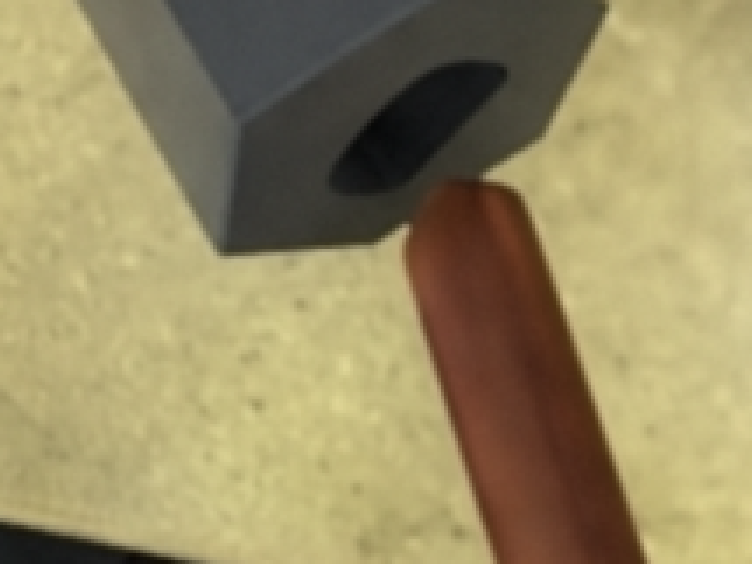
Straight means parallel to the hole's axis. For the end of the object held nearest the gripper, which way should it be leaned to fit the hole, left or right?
right
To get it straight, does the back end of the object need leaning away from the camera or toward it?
Away from the camera
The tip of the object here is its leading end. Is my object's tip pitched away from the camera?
Yes.
